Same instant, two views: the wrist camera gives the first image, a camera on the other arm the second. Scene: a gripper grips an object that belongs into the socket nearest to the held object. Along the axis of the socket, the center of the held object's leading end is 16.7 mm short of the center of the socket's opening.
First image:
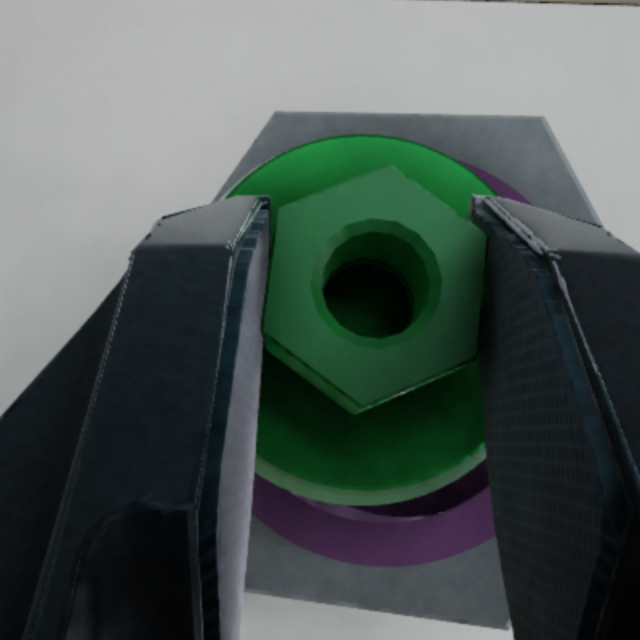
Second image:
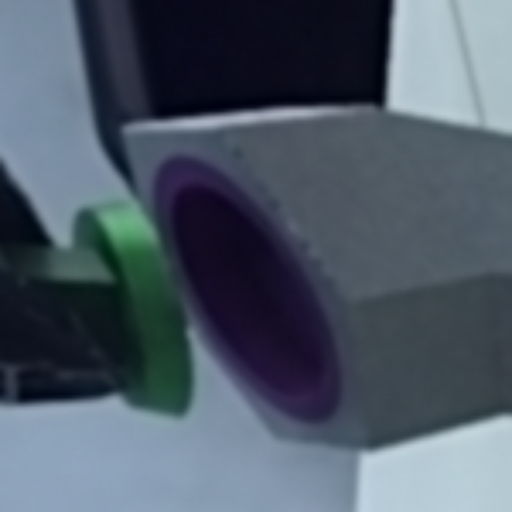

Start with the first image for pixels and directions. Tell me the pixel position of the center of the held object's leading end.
x=361, y=315
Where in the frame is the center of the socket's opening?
x=381, y=349
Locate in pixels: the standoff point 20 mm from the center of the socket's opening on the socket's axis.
x=343, y=330
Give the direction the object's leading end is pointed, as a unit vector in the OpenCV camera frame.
[-0.06, 0.19, 0.98]
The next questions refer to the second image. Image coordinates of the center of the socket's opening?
x=247, y=295
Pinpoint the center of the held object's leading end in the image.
x=155, y=312
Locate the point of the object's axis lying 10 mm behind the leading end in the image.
x=91, y=309
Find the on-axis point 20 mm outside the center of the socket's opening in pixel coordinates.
x=142, y=315
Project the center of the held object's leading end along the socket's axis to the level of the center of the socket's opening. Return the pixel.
x=242, y=295
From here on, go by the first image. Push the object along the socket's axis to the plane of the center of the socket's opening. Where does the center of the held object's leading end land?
x=391, y=333
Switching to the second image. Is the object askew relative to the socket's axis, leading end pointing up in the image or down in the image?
Down
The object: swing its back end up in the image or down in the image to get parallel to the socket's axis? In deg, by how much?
Down, 15°
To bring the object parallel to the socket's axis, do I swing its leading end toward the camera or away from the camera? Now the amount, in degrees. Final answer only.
Away, 8°
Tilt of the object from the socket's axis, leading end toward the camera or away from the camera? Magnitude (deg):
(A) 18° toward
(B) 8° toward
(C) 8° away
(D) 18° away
B
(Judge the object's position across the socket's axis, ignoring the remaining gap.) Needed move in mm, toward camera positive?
2.5 mm
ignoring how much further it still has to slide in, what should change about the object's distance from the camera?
make it closer
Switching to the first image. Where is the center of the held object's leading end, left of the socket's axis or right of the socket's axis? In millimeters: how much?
Right, 1.3 mm
